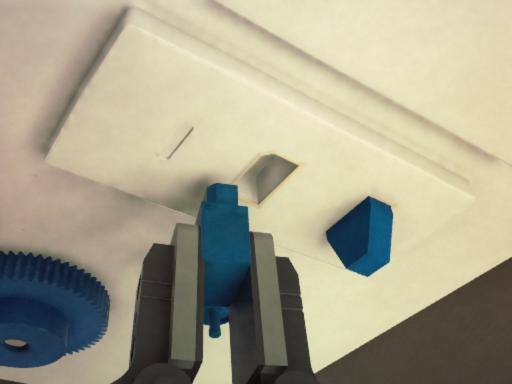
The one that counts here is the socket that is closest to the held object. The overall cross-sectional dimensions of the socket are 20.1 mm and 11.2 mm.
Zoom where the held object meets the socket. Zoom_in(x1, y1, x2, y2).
zoom_in(70, 120, 310, 360)
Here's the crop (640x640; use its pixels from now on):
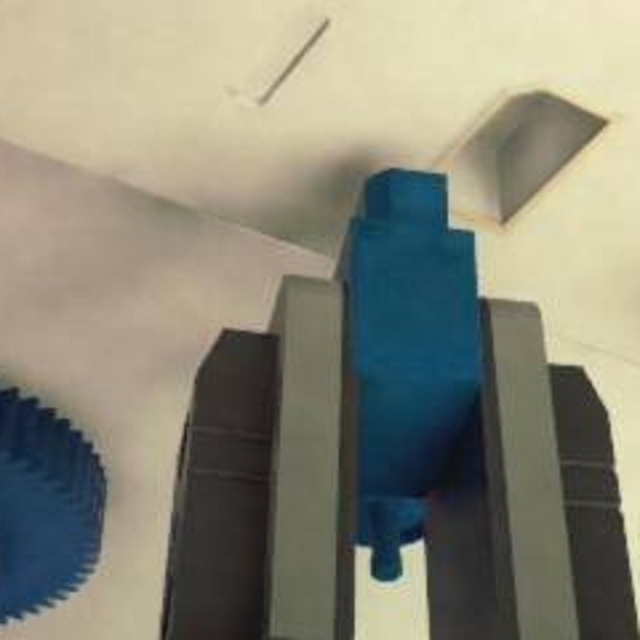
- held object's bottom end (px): x=390, y=221
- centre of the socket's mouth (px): x=511, y=159
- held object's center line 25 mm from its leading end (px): x=394, y=429
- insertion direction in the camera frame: [-0.06, -0.76, 0.64]
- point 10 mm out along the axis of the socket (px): x=518, y=233
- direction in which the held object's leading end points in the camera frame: [-0.05, -0.76, 0.65]
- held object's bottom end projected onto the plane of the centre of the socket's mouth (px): x=389, y=173
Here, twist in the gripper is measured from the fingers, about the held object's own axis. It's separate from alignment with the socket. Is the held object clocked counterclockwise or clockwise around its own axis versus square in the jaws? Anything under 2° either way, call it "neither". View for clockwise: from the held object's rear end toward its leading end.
neither
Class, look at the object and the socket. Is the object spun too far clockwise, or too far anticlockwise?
anticlockwise
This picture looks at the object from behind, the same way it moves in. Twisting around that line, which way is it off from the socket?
Counterclockwise.
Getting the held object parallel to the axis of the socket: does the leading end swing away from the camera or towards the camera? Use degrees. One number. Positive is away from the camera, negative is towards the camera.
0
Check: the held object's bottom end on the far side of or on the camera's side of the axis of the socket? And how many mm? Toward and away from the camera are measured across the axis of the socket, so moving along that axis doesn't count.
far side, 1.1 mm
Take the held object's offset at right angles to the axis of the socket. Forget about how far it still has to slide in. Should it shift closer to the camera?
Yes
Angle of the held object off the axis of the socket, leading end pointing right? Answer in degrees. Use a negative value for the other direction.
0
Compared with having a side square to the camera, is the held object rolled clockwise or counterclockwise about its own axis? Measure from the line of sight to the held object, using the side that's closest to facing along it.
clockwise
